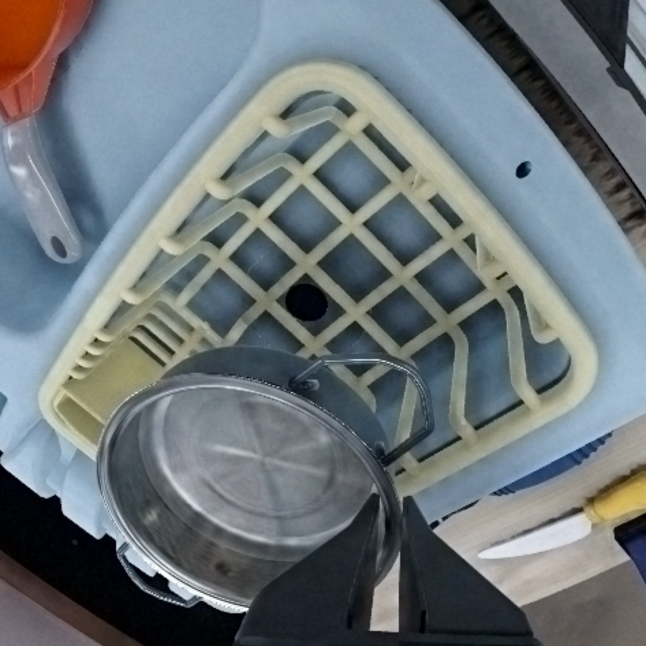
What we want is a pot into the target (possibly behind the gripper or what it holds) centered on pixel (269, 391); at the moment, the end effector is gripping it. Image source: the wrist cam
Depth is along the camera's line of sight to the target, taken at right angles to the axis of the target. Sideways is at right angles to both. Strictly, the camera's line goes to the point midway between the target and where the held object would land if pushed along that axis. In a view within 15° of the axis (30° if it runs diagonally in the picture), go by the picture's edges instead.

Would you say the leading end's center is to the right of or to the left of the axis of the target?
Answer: Right
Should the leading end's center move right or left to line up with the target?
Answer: Left
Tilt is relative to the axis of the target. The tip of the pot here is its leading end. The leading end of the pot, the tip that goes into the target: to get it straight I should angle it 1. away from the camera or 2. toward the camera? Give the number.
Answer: 2
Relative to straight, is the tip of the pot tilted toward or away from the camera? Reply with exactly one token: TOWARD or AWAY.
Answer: AWAY
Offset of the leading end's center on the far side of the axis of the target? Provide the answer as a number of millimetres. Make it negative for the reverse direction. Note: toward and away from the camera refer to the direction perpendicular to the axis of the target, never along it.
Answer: 19.8
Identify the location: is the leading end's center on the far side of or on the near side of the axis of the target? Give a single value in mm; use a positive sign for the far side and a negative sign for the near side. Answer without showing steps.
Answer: 19.8
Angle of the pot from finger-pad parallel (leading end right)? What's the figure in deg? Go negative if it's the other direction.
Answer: 4
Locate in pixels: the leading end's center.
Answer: (265, 457)
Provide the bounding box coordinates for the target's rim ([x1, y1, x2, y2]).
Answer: [42, 66, 594, 570]
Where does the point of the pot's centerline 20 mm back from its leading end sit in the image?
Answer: (249, 494)
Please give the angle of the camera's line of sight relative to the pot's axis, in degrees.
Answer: 41°
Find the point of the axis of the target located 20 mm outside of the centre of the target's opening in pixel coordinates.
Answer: (250, 428)
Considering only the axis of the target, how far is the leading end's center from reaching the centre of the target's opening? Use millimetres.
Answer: 9.4 mm
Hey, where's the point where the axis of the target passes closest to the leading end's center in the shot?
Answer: (260, 407)
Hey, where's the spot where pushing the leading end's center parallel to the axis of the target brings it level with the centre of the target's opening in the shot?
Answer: (273, 439)
